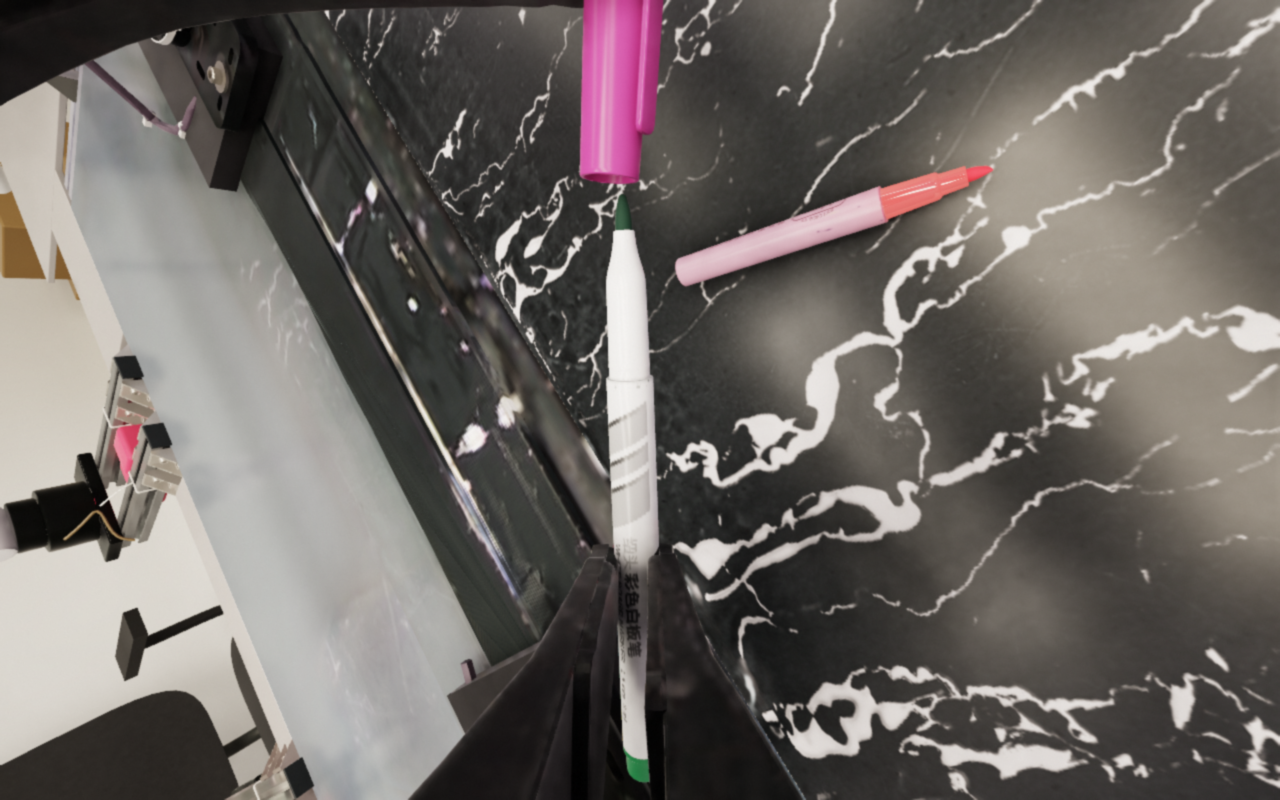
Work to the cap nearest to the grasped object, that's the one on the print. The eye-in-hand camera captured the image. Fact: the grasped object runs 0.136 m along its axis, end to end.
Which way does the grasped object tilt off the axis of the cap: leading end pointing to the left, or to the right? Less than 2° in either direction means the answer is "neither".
Left
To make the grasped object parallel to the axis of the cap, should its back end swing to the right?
No
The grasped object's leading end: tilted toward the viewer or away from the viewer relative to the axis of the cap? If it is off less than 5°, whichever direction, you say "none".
none
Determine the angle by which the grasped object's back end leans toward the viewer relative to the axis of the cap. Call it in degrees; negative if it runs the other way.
1.4
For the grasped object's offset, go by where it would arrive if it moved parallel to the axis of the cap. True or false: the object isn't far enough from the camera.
False
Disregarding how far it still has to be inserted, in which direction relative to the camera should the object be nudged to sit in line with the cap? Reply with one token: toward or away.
toward
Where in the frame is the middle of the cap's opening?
[609, 178]
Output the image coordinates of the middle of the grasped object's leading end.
[622, 193]
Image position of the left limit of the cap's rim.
[583, 176]
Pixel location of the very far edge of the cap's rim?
[609, 182]
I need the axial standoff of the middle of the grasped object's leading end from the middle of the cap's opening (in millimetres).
1.7 mm
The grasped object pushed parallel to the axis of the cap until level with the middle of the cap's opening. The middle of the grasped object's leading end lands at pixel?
[622, 184]
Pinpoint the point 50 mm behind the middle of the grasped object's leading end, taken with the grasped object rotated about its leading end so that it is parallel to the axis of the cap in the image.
[609, 438]
